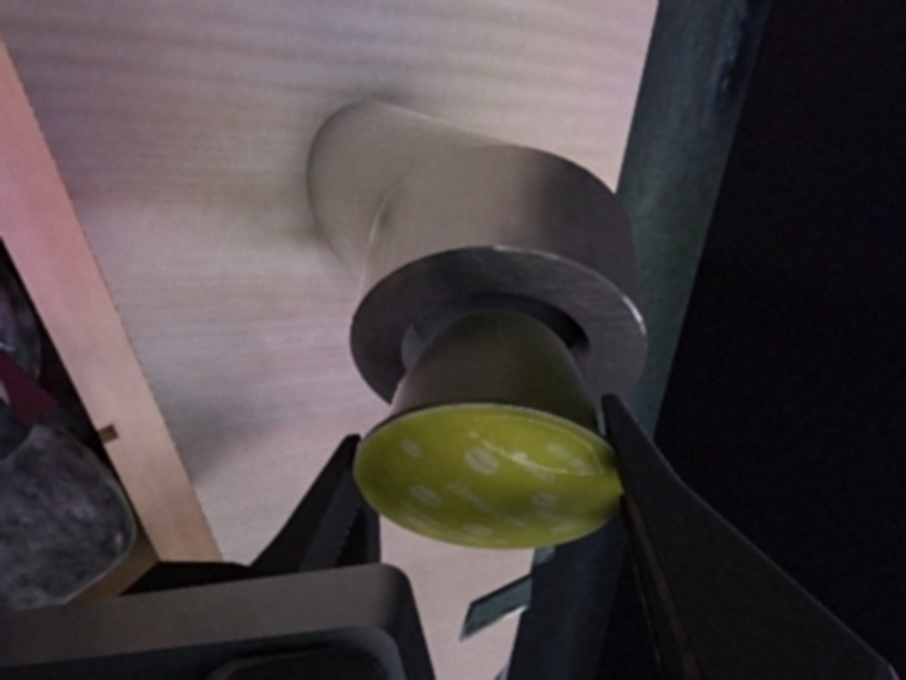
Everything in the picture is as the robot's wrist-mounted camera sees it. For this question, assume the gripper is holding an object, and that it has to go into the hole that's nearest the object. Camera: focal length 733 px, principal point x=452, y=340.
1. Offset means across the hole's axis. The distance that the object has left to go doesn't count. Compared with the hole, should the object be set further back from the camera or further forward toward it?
Further back
